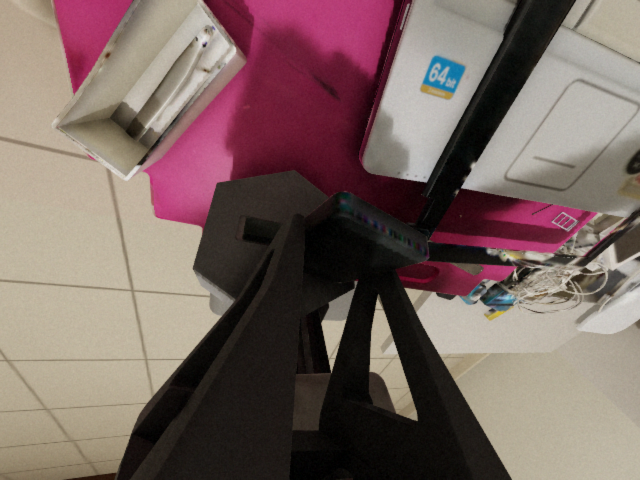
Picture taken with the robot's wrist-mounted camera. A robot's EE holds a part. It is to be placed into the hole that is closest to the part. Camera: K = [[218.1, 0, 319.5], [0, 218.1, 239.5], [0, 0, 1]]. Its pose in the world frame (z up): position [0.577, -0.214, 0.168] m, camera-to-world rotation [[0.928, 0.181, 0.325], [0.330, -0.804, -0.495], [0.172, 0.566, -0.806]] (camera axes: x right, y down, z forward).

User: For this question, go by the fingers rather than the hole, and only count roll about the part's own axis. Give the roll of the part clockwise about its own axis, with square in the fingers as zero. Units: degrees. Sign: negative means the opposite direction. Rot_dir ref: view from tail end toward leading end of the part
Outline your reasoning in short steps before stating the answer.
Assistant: Across its leading end, its midline runs from (307,274) to (309,257)
Square in the fingers, that would run from (306,274) to (309,257)
So it's rolled about 2° counterclockwise
Answer: -2
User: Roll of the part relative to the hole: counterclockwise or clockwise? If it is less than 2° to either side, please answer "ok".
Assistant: clockwise
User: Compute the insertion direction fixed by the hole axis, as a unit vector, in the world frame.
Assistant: [0.00, -0.84, -0.54]
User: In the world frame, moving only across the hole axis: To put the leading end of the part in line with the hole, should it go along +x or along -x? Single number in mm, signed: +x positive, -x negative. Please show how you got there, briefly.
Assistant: Move right ≈ -10.4 mm, along [1.00, 0.02, -0.03]
Move toward the bottom of the picture ≈ -17.1 mm, along [0.03, -0.54, 0.84]
x: -10.4 × 1.0 + -17.1 × 0.03 = -10.9 mm
Answer: -10.9
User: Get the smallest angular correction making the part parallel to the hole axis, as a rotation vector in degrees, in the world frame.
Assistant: [-1, -6, 9]
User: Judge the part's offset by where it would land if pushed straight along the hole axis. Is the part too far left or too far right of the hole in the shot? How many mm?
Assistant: Right, 10.4 mm
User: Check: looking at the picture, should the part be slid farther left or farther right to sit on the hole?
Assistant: Farther left
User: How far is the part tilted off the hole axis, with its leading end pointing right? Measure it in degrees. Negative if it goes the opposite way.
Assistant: -11
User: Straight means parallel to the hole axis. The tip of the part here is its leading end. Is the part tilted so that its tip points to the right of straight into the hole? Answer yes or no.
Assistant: no
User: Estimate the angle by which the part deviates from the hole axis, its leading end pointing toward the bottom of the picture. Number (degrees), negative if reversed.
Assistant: -1
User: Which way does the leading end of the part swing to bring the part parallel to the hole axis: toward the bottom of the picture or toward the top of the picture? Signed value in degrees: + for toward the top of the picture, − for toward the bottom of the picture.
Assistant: -1
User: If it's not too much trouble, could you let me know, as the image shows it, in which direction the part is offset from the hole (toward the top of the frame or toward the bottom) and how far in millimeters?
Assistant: Toward the bottom of the frame, 17.1 mm
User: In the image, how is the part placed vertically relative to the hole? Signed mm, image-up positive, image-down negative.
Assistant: -17.1 mm
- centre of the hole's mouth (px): (288,236)
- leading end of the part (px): (308,265)
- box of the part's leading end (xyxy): [269, 245, 340, 284]
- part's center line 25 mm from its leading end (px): (337,252)
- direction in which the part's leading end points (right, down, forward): [-0.54, 0.32, 0.78]
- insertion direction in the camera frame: [-0.37, 0.38, 0.85]
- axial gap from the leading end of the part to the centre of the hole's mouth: 5.2 mm
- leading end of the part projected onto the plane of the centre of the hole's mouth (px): (305,268)
